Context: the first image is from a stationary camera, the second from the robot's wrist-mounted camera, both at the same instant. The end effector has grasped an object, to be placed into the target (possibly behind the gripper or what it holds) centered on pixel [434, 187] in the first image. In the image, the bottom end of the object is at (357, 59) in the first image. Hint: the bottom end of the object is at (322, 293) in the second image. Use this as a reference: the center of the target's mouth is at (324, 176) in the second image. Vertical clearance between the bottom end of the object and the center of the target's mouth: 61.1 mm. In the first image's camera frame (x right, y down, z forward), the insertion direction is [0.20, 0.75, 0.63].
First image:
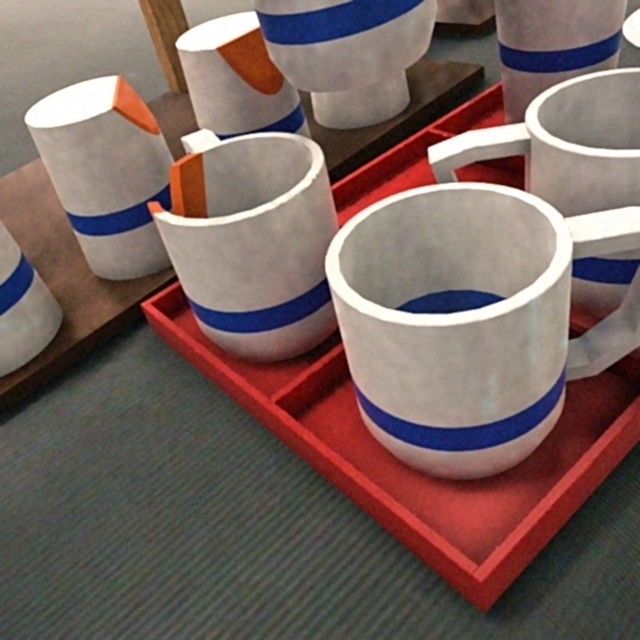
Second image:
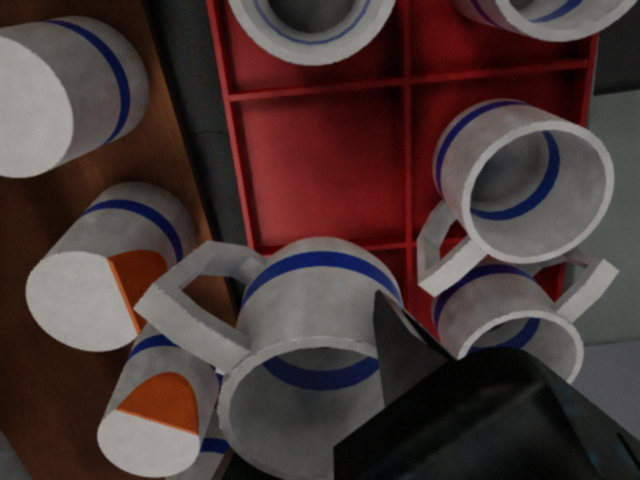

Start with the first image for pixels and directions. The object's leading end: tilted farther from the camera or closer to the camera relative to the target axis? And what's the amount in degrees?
1 degree farther

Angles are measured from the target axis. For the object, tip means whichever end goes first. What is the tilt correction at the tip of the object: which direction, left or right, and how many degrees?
Left, 4°

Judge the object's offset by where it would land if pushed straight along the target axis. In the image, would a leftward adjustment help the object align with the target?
No

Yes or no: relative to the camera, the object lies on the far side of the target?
No

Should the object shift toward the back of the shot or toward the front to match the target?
Toward the back
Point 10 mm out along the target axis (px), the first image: (432, 165)
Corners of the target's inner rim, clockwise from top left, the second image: (229, 101), (404, 84), (406, 242), (255, 256)
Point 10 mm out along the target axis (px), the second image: (324, 183)
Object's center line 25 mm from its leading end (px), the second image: (322, 337)
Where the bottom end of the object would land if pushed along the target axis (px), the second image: (319, 227)
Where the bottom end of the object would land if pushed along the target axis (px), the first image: (383, 214)

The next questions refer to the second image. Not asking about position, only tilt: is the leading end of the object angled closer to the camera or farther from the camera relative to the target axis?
Closer
